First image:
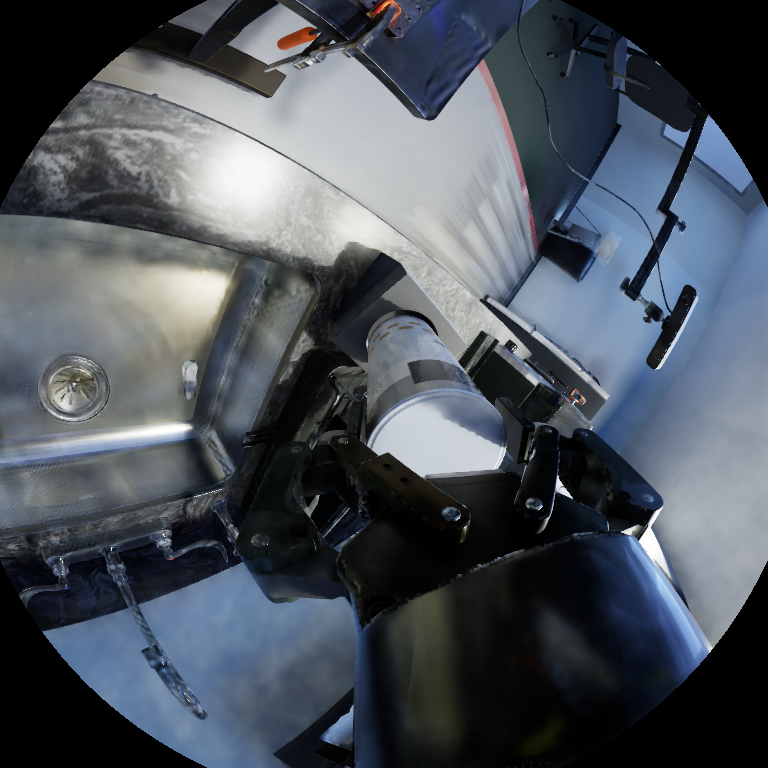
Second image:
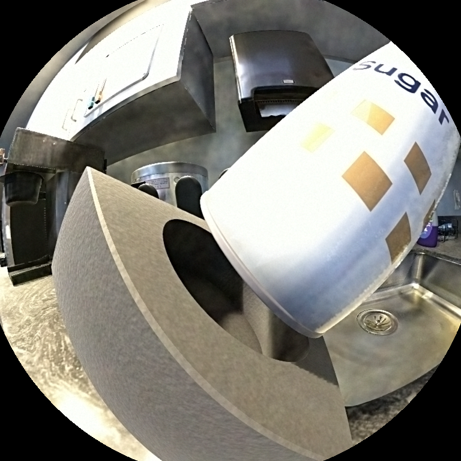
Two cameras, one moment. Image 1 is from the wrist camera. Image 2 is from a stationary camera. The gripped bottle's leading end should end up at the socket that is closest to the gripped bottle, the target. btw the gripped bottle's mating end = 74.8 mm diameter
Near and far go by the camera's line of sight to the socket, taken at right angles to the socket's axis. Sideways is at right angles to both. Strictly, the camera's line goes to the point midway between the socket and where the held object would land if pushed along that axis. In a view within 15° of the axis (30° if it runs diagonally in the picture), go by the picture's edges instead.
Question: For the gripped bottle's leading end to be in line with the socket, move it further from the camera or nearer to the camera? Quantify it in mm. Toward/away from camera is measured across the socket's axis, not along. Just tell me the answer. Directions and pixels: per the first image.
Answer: Further, 0.4 mm
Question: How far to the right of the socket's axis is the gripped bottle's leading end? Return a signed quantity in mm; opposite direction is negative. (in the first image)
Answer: -1.2
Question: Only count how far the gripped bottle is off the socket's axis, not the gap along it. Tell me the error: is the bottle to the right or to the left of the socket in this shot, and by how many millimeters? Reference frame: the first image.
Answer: To the left, 1.2 millimeters
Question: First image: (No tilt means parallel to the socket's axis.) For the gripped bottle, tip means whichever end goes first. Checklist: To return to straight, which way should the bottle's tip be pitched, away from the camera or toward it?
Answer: The tip should be pitched 9° toward the camera.
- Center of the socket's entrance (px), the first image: (403, 344)
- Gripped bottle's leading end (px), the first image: (403, 349)
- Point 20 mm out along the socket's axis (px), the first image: (405, 352)
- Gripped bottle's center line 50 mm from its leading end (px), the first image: (409, 366)
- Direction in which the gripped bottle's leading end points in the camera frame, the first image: [-0.04, -0.41, 0.91]
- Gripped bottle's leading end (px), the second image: (269, 258)
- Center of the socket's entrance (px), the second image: (245, 280)
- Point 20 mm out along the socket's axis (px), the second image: (277, 246)
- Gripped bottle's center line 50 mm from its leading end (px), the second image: (352, 179)
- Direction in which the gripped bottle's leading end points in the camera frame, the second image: [-0.70, 0.67, 0.25]
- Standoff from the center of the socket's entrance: 13.9 mm
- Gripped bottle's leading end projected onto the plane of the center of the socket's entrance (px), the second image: (247, 282)
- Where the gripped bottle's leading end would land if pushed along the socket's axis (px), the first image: (401, 344)
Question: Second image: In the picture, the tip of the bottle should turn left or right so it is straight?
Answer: right
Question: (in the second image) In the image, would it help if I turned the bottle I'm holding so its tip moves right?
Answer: Yes
